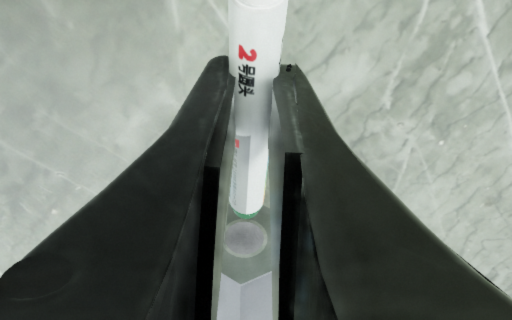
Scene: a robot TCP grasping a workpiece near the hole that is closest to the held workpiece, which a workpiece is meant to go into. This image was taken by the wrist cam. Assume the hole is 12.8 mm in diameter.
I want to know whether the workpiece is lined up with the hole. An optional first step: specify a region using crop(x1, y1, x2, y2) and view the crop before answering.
crop(110, 90, 340, 320)
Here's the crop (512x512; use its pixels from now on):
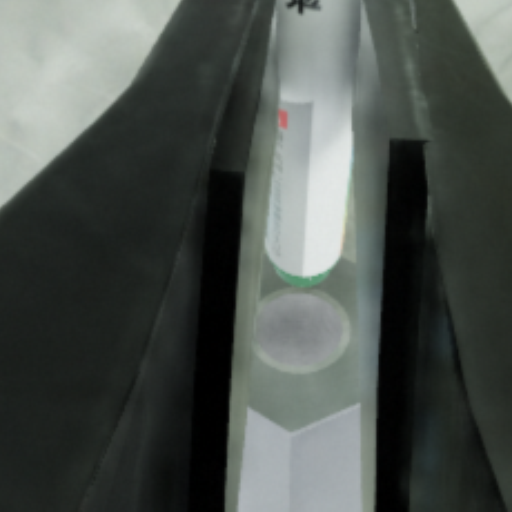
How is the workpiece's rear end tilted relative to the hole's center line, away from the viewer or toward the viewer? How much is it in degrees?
Toward, 16°
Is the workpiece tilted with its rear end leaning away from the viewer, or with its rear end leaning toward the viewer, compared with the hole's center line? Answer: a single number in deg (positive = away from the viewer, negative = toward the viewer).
-16
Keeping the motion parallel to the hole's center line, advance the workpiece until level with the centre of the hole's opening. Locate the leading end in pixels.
[302, 288]
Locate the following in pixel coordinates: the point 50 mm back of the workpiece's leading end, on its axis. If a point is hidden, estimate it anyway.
[312, 96]
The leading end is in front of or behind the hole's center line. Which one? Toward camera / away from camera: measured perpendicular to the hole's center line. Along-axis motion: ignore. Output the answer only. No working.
Behind
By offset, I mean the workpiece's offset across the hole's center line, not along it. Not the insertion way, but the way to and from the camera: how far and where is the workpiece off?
7.3 mm too far from the camera
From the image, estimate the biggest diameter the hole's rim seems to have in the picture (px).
87 px
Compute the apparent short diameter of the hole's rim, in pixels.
73 px
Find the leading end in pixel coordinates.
[303, 259]
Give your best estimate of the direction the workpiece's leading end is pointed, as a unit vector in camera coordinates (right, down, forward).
[-0.04, 0.44, 0.90]
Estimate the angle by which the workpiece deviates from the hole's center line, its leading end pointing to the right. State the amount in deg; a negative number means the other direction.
0
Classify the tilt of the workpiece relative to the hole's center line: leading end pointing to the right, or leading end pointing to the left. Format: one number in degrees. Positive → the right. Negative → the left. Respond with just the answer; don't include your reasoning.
0
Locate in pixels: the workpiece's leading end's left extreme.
[272, 258]
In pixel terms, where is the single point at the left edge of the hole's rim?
[255, 327]
